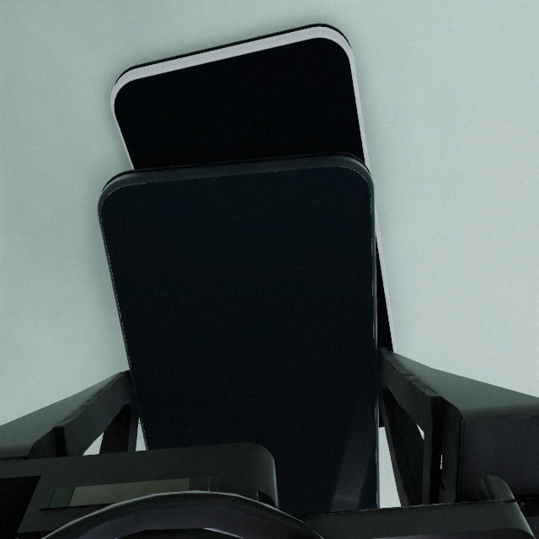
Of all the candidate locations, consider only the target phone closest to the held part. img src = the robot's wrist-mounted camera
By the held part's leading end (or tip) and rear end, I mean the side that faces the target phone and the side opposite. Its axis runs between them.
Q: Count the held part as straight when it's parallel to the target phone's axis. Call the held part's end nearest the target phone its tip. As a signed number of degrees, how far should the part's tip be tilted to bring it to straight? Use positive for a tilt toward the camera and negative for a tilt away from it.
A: +7.5°
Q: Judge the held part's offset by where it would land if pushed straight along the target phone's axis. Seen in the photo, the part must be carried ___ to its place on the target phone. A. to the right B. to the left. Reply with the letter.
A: A
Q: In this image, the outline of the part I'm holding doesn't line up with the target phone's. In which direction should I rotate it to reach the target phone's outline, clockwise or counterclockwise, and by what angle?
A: Counterclockwise, 7.8°.
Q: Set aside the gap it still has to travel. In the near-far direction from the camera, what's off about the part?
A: It's too far from the camera.
